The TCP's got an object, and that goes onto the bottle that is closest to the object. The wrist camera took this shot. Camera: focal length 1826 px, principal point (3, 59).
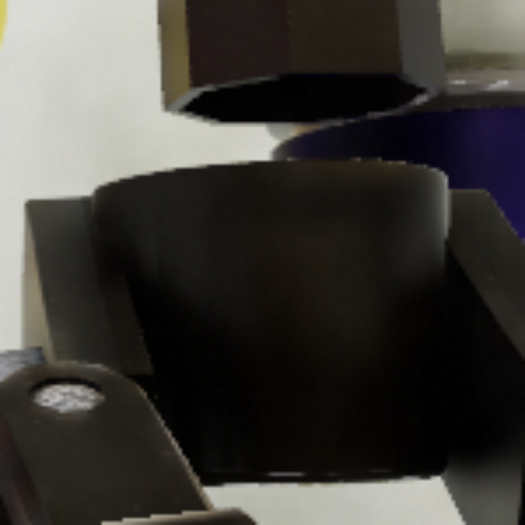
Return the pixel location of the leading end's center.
(266, 185)

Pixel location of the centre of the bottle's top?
(303, 100)

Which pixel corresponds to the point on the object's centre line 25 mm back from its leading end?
(283, 467)

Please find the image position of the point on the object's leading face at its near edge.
(262, 159)

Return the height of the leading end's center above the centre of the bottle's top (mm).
8.6 mm

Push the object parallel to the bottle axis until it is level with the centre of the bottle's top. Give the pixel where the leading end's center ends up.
(260, 92)

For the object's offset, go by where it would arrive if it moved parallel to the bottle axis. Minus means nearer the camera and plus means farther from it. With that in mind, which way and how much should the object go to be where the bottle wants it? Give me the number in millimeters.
+5.2 mm

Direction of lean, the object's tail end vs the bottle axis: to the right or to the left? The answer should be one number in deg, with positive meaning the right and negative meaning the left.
0
